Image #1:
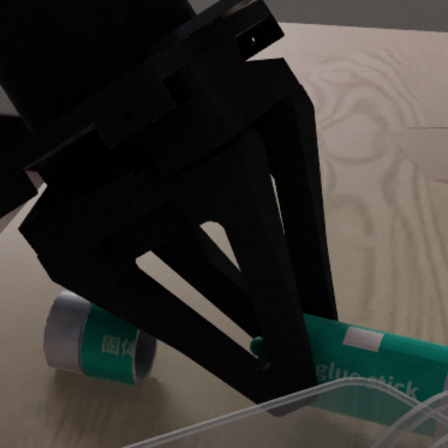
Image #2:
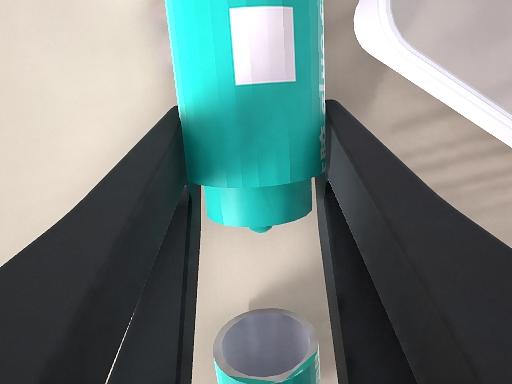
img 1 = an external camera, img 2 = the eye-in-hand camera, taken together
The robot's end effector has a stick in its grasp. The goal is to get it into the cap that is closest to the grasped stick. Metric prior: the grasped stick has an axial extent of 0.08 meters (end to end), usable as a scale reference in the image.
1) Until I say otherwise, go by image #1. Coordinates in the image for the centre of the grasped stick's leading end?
(250, 344)

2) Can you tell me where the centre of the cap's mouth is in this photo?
(146, 345)

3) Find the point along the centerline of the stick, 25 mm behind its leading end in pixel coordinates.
(336, 365)

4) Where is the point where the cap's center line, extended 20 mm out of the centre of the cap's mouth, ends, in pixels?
(210, 357)

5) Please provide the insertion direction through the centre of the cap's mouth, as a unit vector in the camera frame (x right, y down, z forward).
[-0.93, -0.14, 0.35]

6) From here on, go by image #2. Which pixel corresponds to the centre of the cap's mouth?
(265, 341)

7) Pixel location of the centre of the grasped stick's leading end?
(261, 232)

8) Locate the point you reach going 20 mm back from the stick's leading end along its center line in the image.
(253, 126)

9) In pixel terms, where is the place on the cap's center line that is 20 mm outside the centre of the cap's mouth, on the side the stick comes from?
(257, 267)

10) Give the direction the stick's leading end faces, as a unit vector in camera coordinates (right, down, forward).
[0.07, 0.96, 0.27]

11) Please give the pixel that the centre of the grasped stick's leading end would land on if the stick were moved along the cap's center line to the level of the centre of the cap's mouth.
(274, 364)

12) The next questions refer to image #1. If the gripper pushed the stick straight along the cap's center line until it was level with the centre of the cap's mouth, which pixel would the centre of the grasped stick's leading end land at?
(145, 325)

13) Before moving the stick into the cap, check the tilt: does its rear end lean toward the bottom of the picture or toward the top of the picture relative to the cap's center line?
Down

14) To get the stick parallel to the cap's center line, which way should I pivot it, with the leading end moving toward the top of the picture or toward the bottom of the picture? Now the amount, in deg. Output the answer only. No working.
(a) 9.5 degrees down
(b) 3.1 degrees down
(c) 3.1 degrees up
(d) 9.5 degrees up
b

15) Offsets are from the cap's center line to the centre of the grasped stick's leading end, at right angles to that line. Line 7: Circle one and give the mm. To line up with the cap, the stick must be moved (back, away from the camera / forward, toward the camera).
Back, away from the camera, 4.9 mm

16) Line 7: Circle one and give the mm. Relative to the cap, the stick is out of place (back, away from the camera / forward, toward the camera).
Forward, toward the camera, 4.9 mm
